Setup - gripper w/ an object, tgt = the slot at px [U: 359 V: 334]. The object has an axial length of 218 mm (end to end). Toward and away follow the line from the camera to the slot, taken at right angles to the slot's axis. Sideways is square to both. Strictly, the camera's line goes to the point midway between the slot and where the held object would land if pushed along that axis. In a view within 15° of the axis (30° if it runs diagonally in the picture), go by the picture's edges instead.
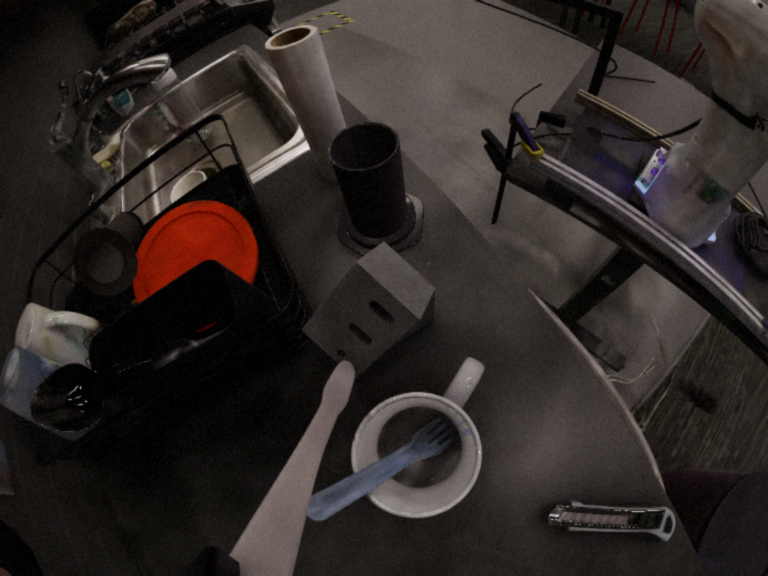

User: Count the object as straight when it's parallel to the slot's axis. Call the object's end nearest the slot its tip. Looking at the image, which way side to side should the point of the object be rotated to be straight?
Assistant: Right

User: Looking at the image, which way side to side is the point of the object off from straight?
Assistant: Left

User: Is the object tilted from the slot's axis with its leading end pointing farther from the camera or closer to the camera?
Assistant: Farther

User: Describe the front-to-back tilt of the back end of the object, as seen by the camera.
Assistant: Leaning toward the camera

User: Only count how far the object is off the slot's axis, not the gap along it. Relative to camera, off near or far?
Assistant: Far

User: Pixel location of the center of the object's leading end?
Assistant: x=349, y=363

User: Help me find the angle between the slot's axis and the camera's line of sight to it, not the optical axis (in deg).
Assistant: 36

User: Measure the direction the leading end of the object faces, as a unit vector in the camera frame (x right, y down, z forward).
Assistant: [0.02, -0.06, 1.00]

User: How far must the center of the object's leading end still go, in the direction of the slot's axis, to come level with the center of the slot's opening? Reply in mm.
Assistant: 11.4 mm

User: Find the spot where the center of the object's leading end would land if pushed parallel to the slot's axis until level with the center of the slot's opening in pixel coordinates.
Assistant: x=355, y=355

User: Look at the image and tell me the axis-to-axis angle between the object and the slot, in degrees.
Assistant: 24

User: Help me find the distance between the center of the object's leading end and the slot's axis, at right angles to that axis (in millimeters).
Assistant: 18.7
